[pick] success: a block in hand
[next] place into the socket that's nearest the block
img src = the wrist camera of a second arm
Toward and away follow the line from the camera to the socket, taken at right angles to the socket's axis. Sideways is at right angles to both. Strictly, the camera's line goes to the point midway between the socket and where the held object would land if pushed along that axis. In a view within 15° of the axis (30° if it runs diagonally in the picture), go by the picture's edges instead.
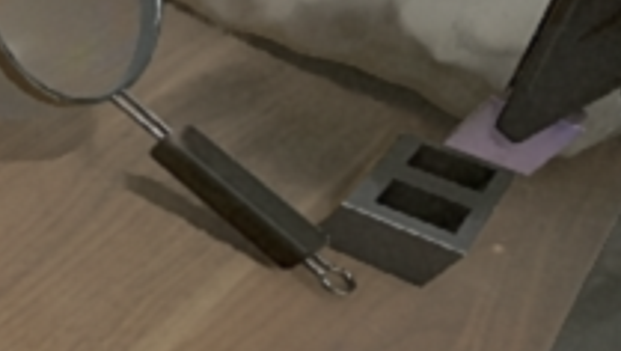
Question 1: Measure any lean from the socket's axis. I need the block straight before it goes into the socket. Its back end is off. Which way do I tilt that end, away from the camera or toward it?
Toward the camera.
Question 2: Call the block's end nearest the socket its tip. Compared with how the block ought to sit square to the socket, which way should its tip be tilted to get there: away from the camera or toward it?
Away from the camera
